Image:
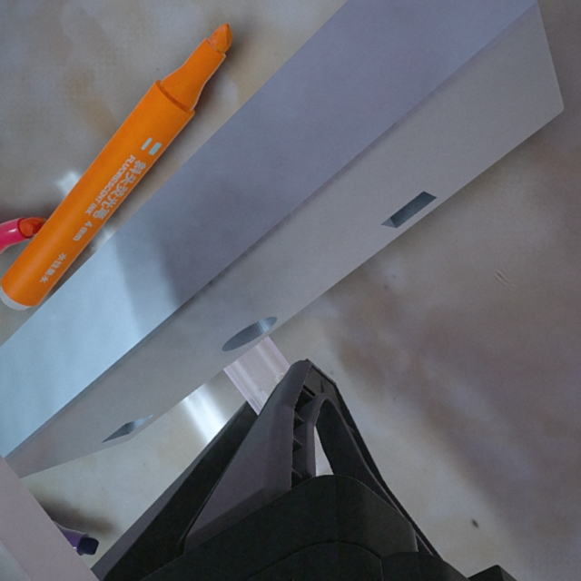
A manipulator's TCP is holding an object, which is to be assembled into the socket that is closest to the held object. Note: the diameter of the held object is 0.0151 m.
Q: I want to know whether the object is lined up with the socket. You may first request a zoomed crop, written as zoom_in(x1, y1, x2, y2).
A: zoom_in(150, 280, 390, 520)
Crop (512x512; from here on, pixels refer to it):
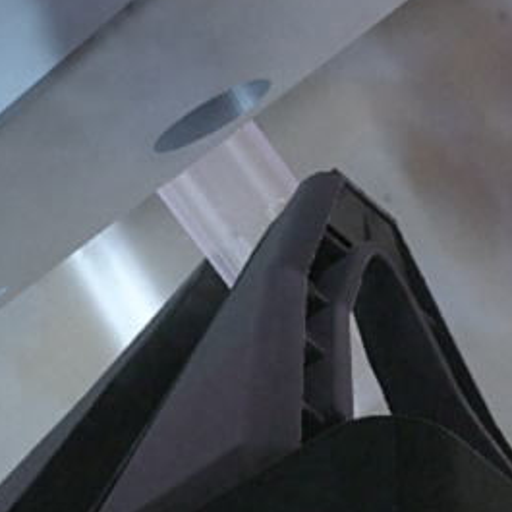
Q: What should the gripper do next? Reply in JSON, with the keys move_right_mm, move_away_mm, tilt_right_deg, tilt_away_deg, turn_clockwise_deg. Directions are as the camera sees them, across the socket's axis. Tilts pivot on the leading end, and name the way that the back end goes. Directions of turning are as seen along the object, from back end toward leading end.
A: {"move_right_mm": 3.4, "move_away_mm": -6.3, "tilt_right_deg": -6, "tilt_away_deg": -12, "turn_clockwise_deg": 0}
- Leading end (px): (204, 155)
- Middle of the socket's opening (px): (213, 116)
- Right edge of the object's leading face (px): (252, 119)
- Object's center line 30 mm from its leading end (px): (344, 345)
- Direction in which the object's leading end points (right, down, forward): [-0.60, -0.80, 0.03]
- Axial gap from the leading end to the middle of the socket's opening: 2.4 mm
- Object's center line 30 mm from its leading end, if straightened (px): (325, 364)
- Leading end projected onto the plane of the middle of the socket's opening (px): (195, 139)
